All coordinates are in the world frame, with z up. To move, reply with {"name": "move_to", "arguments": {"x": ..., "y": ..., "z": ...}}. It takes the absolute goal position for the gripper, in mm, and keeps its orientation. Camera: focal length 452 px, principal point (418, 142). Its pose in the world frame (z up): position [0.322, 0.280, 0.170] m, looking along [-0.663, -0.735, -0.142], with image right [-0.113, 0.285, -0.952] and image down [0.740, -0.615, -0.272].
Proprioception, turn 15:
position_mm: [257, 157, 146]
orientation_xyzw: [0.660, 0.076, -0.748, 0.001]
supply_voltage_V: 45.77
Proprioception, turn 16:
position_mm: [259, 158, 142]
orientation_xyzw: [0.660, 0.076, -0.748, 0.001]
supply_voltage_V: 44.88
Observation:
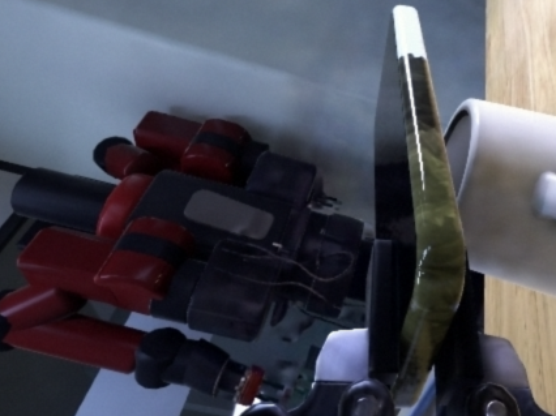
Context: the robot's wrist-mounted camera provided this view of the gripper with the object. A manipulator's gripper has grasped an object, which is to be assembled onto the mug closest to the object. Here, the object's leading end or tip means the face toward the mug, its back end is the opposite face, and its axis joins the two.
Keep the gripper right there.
{"name": "move_to", "arguments": {"x": 259, "y": 158, "z": 142}}
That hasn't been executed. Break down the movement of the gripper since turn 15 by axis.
[2, 1, -4]
